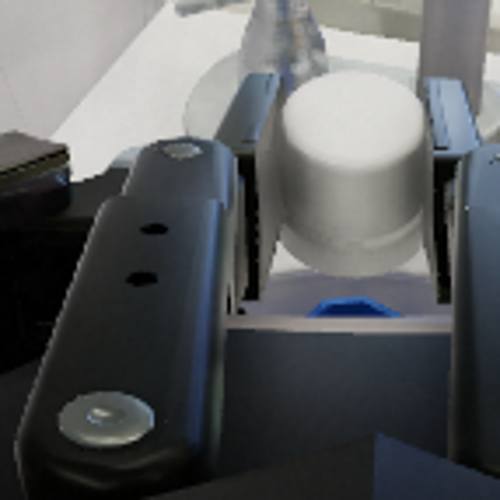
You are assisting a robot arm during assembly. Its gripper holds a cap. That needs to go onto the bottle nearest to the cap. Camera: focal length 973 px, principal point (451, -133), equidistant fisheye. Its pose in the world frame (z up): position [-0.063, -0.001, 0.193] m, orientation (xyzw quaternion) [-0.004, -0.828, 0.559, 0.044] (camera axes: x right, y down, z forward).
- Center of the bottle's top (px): (352, 334)
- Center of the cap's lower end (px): (352, 217)
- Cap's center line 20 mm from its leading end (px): (353, 129)
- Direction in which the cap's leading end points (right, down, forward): [-0.08, 0.88, 0.47]
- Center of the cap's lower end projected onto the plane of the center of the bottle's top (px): (351, 331)
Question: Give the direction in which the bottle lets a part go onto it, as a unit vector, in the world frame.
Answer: [0.00, 0.00, -1.00]
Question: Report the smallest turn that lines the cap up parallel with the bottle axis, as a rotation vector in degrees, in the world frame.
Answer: [6, 0, 0]
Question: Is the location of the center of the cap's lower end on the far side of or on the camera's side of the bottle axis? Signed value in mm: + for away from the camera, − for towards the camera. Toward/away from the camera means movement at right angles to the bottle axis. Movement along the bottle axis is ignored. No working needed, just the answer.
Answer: +0.7
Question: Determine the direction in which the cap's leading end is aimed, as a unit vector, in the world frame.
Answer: [0.00, -0.11, -0.99]
